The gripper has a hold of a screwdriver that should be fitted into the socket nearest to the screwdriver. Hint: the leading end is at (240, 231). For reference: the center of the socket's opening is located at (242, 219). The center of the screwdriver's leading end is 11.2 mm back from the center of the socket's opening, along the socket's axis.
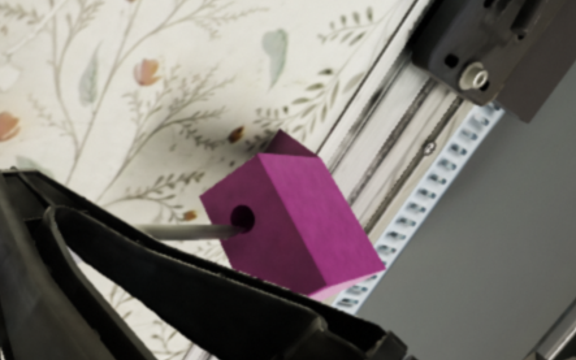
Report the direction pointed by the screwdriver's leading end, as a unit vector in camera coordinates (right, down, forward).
[0.67, 0.12, 0.74]
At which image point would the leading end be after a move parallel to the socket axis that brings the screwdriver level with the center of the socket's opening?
(258, 229)
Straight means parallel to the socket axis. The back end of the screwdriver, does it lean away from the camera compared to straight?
No
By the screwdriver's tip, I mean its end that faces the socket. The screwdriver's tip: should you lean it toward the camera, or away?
toward
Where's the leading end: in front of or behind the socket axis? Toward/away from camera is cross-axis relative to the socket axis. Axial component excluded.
in front
